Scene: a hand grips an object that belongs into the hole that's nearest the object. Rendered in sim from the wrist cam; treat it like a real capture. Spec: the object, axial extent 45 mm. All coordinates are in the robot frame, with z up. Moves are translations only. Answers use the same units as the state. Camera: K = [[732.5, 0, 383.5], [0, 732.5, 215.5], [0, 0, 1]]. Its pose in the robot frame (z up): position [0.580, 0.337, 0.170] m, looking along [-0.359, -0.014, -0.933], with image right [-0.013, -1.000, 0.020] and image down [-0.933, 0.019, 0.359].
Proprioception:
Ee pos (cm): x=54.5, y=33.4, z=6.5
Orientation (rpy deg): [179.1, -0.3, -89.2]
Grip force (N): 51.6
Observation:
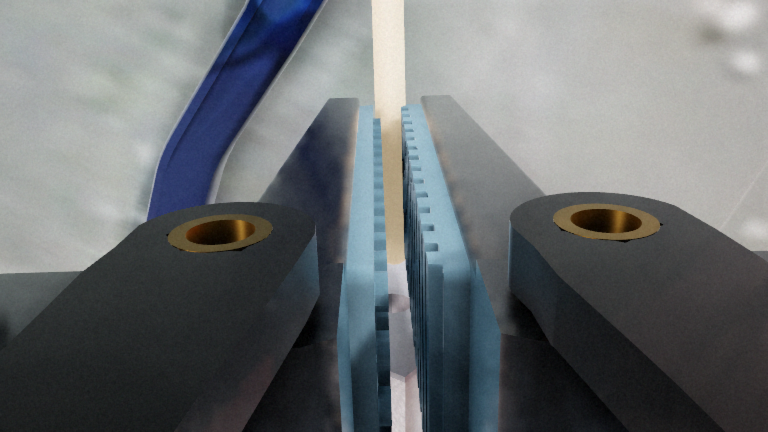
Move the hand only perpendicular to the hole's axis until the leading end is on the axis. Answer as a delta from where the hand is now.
x=0.0, y=0.0, z=-0.3

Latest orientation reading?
[179.1, -0.3, -89.2]
